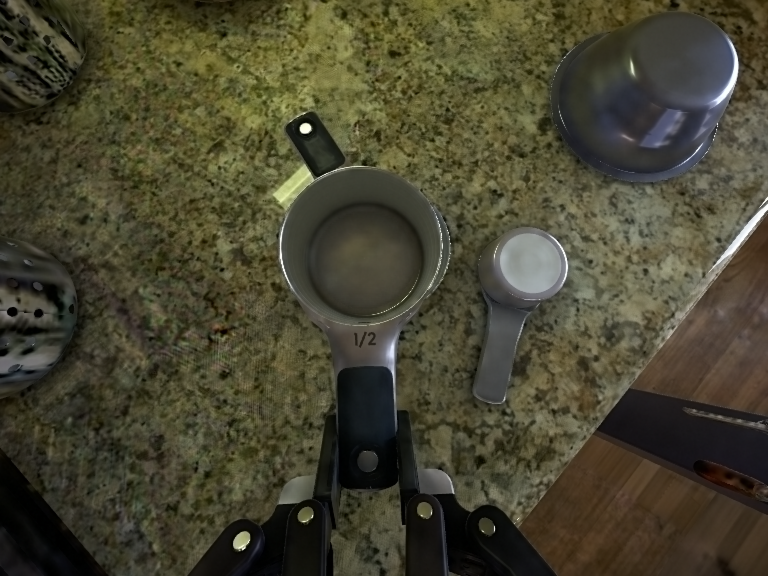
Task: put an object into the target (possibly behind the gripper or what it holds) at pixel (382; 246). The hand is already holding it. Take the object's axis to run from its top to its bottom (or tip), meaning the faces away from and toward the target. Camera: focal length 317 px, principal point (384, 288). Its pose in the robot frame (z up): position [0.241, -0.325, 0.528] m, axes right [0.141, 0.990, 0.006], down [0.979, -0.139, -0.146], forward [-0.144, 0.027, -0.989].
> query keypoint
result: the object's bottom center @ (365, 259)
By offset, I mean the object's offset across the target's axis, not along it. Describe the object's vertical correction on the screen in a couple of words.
Move it up
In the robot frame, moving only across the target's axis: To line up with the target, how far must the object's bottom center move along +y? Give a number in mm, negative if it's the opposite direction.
11.6
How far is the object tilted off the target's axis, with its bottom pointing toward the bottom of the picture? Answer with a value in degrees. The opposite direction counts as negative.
-3
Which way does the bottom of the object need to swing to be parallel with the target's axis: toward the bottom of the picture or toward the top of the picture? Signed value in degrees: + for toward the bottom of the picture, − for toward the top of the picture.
3
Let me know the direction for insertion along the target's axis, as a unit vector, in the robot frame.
[0.00, 0.00, -1.00]
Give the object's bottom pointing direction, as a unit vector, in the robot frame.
[-0.05, 0.02, -1.00]
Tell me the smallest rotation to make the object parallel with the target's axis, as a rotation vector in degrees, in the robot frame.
[-1, -3, 0]
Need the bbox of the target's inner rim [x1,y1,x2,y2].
[316, 184, 448, 311]
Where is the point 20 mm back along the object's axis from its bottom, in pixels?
(362, 251)
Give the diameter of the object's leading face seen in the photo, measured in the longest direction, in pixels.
119
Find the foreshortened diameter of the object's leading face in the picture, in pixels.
116
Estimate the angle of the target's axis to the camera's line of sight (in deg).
16
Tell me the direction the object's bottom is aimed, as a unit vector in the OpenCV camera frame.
[0.00, 0.10, 1.00]
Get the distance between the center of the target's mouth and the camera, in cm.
20.3 cm
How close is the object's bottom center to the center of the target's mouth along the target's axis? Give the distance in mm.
25.4 mm
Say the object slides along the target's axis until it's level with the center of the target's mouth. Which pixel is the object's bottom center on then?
(367, 268)
